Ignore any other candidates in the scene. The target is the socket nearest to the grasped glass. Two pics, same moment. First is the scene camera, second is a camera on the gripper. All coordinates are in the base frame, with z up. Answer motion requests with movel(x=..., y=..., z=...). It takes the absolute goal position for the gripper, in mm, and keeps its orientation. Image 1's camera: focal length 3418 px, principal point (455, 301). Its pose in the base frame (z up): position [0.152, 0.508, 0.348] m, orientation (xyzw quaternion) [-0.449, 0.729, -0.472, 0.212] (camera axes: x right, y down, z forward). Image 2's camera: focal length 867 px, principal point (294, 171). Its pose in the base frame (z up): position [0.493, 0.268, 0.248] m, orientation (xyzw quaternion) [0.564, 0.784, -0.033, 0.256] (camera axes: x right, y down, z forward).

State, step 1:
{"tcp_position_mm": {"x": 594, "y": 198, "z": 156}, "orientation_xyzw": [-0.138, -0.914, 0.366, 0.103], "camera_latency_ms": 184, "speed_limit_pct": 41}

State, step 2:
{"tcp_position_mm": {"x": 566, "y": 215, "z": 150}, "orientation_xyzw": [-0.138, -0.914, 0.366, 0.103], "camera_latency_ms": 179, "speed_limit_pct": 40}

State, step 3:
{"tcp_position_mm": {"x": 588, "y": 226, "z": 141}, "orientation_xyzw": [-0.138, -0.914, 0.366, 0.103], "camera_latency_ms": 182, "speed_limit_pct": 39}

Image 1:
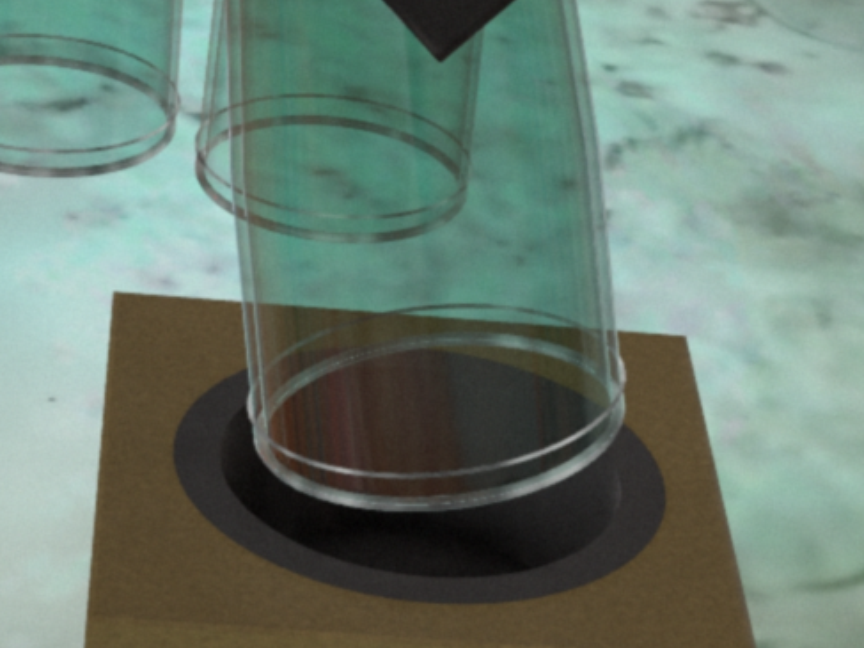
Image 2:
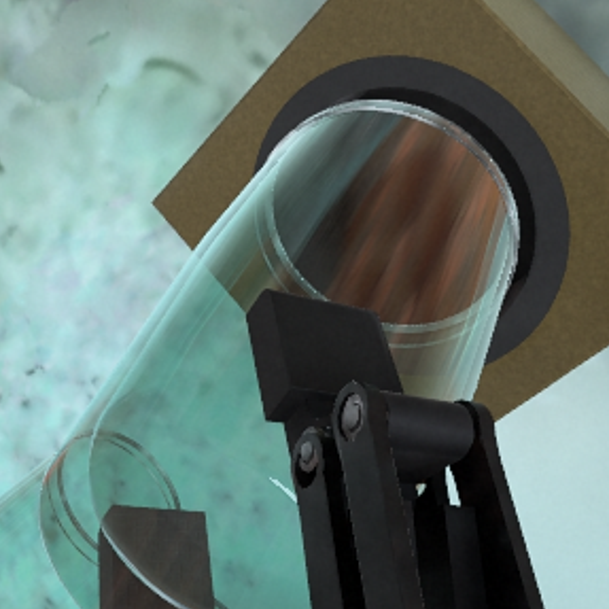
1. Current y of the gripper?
226
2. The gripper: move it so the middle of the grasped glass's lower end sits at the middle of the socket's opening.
movel(x=592, y=226, z=130)
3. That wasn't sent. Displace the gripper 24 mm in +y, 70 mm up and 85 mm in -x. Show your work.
Now at {"x": 588, "y": 226, "z": 141}
Move by {"x": -85, "y": 24, "z": 70}
x: 588 - 85 = 503
y: 226 + 24 = 250
z: 141 + 70 = 211
Answer: movel(x=503, y=250, z=211)
